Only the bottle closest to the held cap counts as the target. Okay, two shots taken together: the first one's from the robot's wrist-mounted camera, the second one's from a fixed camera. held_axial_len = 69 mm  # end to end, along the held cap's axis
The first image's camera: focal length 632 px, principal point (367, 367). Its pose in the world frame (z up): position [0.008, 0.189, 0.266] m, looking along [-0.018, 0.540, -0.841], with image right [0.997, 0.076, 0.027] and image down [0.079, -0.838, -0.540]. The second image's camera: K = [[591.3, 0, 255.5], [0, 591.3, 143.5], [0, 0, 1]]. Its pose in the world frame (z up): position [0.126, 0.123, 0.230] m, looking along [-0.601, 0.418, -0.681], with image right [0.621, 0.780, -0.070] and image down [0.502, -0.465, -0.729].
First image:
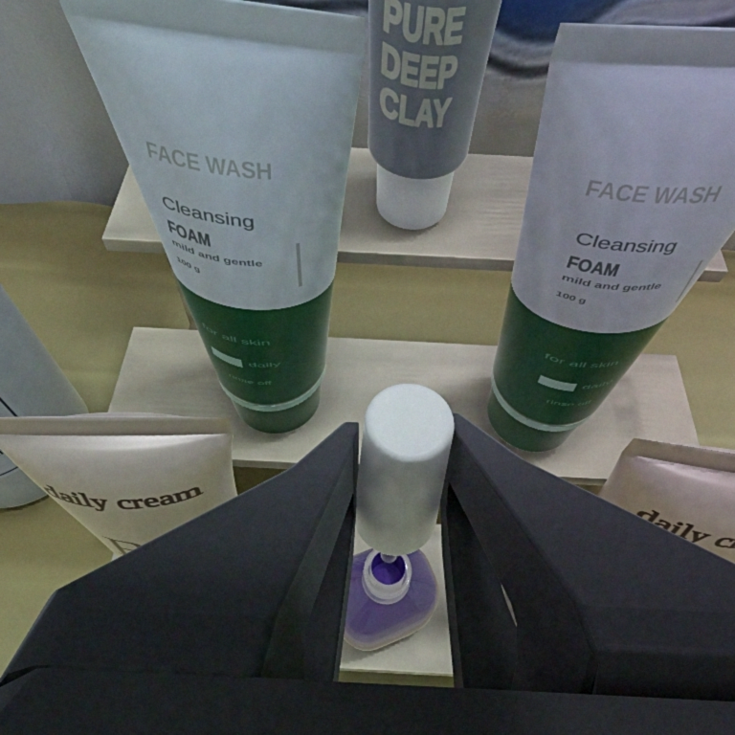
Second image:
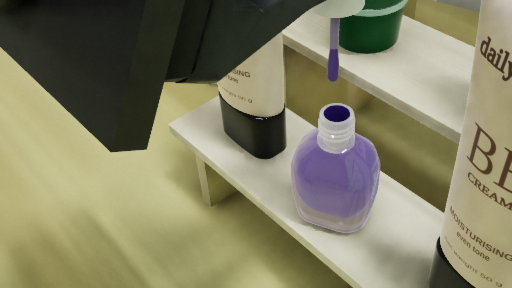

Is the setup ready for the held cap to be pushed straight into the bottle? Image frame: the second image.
Yes. It's lined up and straight, so push it straight in.
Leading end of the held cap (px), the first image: (388, 556)
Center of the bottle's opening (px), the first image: (388, 566)
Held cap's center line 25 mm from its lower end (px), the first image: (394, 519)
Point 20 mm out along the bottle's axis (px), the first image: (393, 544)
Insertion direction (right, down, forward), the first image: [-0.03, 0.54, 0.84]
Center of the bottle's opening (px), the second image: (336, 113)
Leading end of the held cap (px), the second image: (332, 79)
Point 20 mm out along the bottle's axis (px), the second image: (338, 66)
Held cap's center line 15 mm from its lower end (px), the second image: (334, 40)
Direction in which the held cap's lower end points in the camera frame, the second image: [0.06, 0.74, 0.67]
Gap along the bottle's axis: 15 mm
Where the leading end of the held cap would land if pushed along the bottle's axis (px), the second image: (331, 114)
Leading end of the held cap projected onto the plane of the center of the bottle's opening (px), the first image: (385, 572)
